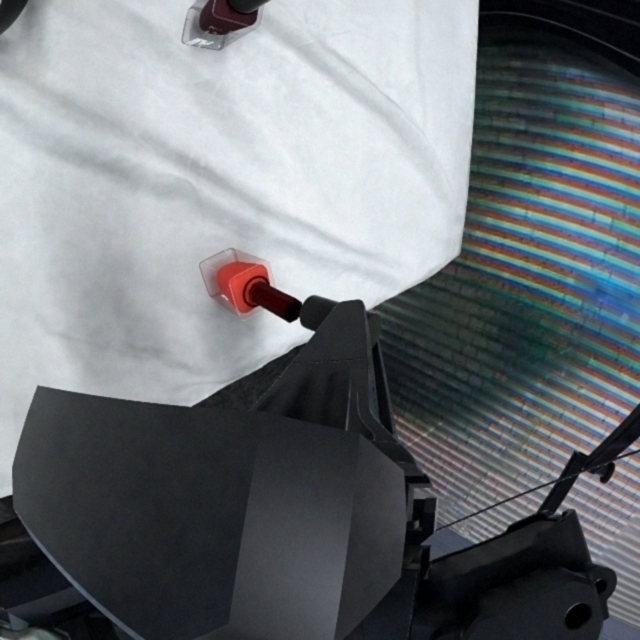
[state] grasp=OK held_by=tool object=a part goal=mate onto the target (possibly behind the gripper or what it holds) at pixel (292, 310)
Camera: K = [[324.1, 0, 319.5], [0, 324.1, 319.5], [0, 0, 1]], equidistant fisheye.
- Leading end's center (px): [311, 311]
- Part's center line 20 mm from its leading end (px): [344, 323]
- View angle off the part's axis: 52°
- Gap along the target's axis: 6.3 mm
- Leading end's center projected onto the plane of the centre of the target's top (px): [302, 307]
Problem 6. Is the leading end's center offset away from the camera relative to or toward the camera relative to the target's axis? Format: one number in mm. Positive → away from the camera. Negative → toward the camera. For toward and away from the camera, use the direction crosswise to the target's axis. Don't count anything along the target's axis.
5.0
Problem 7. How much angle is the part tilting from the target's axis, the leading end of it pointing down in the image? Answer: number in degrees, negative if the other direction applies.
6
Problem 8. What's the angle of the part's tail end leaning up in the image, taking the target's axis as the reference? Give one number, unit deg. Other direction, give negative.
6
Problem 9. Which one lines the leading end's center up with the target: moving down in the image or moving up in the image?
Down
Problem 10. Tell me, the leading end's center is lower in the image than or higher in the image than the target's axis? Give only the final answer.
Higher
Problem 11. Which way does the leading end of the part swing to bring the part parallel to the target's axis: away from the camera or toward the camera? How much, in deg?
Away, 3°
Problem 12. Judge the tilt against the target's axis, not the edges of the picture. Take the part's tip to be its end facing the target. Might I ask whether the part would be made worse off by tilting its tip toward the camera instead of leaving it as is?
Yes
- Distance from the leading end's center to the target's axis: 6.2 mm
